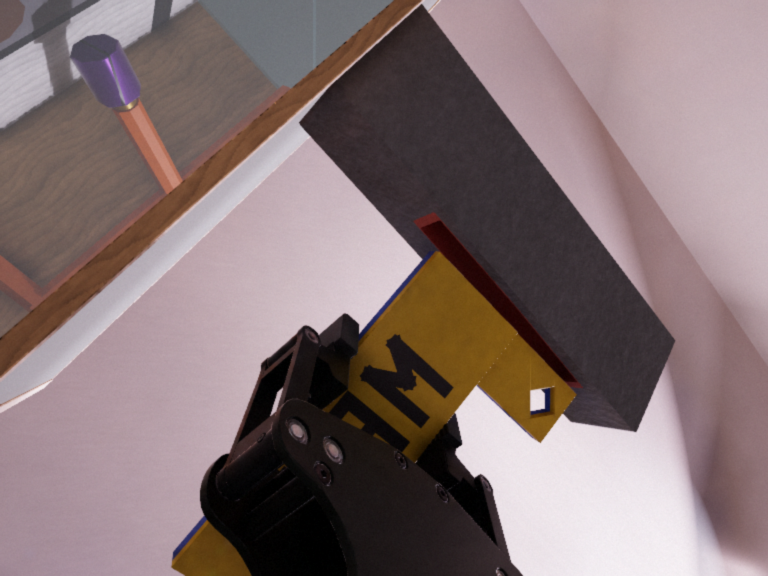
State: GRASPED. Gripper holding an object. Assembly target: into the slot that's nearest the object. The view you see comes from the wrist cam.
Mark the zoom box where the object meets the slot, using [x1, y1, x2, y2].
[260, 110, 630, 480]
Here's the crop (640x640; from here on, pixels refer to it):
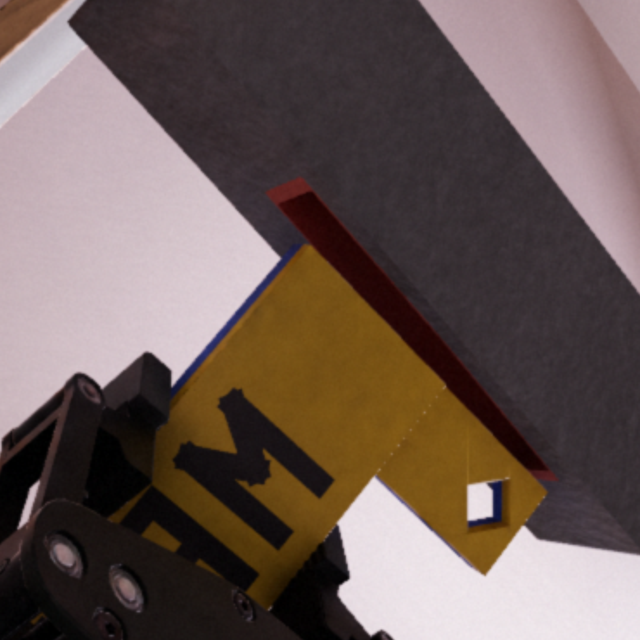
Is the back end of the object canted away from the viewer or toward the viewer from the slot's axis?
away
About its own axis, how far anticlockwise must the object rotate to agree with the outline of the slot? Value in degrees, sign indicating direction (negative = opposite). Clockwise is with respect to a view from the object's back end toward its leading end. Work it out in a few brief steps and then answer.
Across its leading end, its midline runs from [302, 244] to [539, 487]
Matched to the slot, that would run from [302, 244] to [540, 488]
So it's rolled about 0°
Answer: 0
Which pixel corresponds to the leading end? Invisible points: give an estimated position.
[429, 374]
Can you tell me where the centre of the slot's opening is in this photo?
[421, 342]
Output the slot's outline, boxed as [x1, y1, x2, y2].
[278, 194, 546, 469]
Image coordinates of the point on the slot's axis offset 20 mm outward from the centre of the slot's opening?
[376, 413]
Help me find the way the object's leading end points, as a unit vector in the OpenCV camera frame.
[0.64, -0.75, 0.15]
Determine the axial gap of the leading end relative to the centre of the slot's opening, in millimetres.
5.6 mm
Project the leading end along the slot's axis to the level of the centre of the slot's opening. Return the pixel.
[441, 355]
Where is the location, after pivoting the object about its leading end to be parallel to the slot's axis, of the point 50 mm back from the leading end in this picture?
[308, 570]
